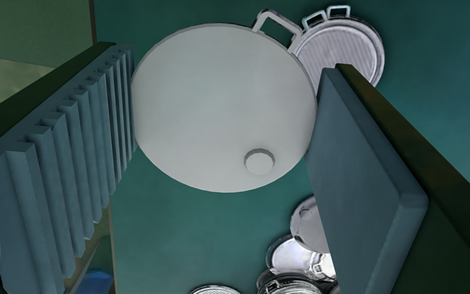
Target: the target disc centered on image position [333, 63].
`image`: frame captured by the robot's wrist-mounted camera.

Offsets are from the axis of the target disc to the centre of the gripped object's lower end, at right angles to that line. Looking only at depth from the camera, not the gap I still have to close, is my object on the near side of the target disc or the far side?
It's on the near side.

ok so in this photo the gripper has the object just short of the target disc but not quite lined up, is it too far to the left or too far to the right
too far to the left

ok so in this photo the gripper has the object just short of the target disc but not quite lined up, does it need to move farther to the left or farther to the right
farther to the right

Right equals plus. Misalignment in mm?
-33 mm
